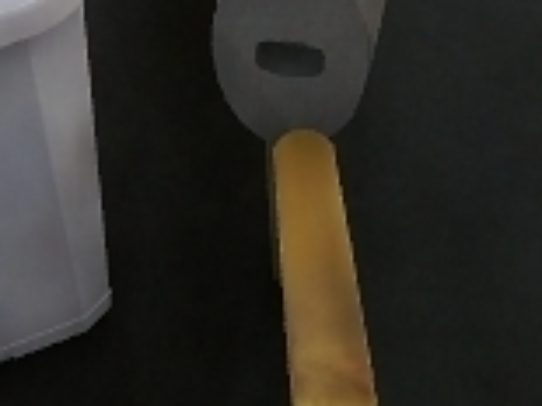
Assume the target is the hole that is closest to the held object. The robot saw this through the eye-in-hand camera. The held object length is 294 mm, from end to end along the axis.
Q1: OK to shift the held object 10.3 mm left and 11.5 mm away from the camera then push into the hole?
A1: Not yet. That move goes the wrong way. Tilt the held object's tail end 11° left and 12° away from the camera, pivoting on its leading end. Shift the held object 10.3 mm left and 11.5 mm toward the camera. Then guide it straight in.
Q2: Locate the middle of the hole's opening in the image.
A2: (289, 59)
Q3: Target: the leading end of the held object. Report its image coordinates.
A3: (301, 140)
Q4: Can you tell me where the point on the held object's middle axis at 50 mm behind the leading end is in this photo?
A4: (311, 234)
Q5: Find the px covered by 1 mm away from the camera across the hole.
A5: 3.6
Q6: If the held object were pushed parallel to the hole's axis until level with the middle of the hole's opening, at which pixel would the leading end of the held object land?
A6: (309, 111)
